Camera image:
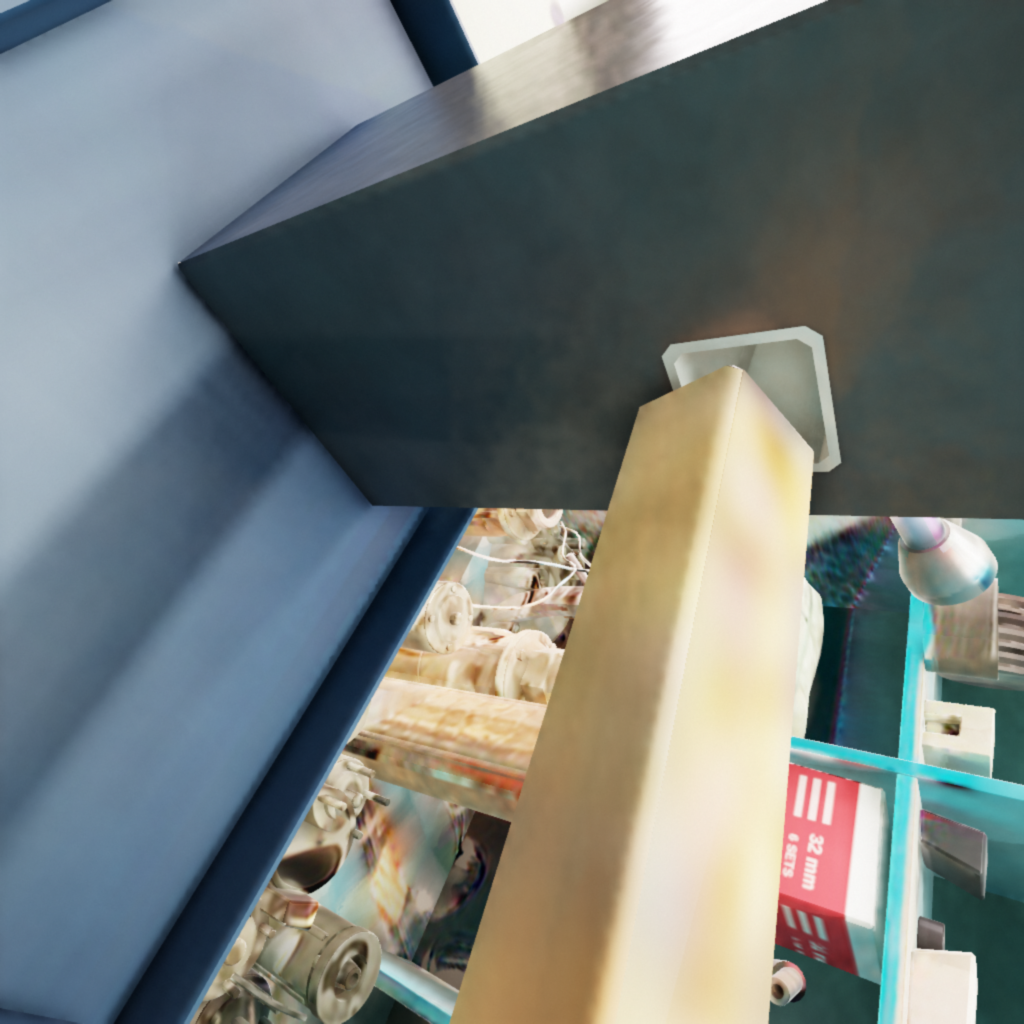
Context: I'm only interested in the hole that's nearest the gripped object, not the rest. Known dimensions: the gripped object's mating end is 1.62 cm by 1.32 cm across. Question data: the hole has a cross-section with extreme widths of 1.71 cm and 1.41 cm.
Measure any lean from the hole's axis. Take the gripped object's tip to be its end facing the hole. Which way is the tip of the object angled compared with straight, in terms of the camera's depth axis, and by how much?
Toward the camera, 2°

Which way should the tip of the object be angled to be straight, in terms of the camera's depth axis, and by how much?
Away from the camera, 2°

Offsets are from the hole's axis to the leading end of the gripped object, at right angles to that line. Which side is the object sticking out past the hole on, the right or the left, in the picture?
left

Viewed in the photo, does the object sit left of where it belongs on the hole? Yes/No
Yes

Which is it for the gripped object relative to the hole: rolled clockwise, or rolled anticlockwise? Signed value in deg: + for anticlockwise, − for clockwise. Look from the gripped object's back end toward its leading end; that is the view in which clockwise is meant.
21

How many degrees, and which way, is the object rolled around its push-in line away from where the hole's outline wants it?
21° counterclockwise.

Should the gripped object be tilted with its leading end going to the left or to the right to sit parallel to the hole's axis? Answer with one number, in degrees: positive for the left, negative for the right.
-5

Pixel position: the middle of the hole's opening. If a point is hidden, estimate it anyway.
[751, 409]

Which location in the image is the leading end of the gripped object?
[724, 426]

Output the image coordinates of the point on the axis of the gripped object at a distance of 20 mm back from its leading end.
[694, 579]

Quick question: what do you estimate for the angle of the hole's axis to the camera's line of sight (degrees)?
42°

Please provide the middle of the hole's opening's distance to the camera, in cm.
7.7 cm

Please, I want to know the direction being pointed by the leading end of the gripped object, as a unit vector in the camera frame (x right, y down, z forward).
[0.32, -0.79, 0.53]

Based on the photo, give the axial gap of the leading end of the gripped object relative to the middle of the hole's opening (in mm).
3.6 mm

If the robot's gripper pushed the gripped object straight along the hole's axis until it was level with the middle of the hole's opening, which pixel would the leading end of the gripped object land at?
[732, 404]

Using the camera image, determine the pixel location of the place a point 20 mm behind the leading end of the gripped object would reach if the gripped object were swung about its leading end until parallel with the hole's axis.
[676, 569]
